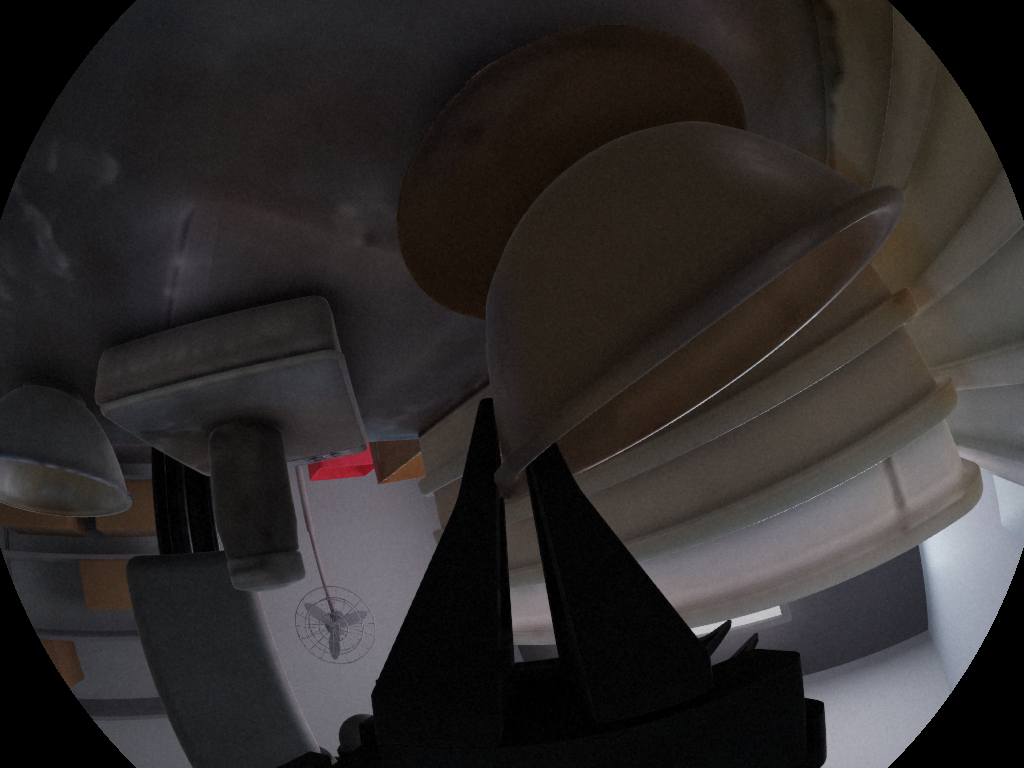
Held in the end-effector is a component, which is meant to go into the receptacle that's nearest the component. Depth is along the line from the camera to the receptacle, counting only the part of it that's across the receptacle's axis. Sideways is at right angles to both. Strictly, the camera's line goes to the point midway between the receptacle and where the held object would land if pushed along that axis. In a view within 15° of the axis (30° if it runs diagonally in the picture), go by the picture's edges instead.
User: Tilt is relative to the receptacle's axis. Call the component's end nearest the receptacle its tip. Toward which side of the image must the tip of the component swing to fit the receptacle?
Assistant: Right
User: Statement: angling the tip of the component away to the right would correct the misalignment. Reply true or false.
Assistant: true
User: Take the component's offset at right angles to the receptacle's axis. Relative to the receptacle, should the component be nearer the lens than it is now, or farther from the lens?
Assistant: Nearer
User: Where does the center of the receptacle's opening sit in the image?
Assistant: (594, 208)
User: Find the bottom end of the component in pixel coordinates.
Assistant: (622, 246)
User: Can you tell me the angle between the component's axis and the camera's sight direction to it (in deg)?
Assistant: 61°
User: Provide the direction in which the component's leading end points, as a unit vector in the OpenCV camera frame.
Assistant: [-0.44, -0.83, 0.35]
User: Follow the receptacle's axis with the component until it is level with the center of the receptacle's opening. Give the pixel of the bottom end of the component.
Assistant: (606, 221)
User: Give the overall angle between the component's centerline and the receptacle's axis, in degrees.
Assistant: 7°
